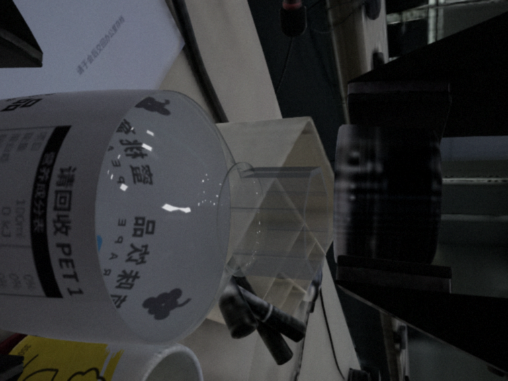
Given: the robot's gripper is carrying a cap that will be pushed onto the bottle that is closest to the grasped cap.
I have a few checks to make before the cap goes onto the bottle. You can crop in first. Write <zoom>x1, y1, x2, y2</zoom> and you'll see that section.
<zoom>208, 30, 508, 330</zoom>
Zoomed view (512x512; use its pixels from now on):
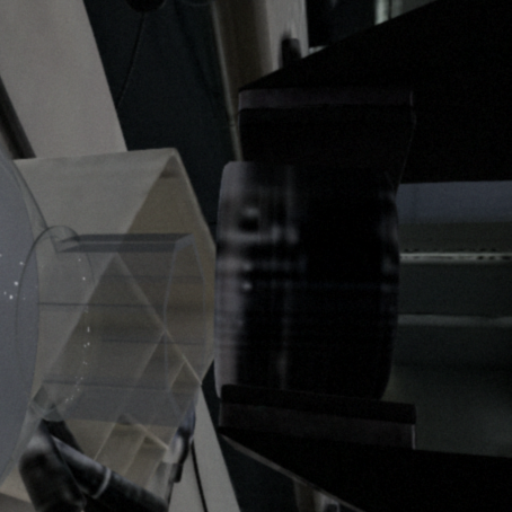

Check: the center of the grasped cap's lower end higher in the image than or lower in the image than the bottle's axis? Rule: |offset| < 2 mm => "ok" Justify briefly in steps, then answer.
Leading end at (223, 281), bottle at (187, 327)
Gap along the axis ≈ 4.4 mm
Pushed straight on, it lands at (190, 280)
Its miss has a component of 46.6 px toward the top of the picture
Scale that way ≈ 7.36 px/mm
Offset = 46.6 / 7.36 = 6.3 mm
=> higher

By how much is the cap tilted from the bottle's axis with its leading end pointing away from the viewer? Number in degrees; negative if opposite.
-6

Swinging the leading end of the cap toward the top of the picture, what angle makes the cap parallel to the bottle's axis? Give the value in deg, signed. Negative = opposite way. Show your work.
Leading end at (223, 281)
20 mm back along its center line: (381, 286)
If it were straight, that would be at (382, 282)
The difference has a component of 3.4 px toward the bottom of the picture
At about 7.86 px/mm, that's 3.4 / 7.86 = 0.4 mm
Its back end leans asin(0.4 / 20) = 1° that way, so its leading end points toward the top of the picture
=> -1

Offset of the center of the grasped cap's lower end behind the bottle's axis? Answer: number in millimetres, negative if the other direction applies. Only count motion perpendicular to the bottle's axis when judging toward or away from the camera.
1.7
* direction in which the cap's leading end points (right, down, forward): [-0.97, -0.03, 0.25]
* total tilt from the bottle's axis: 6°
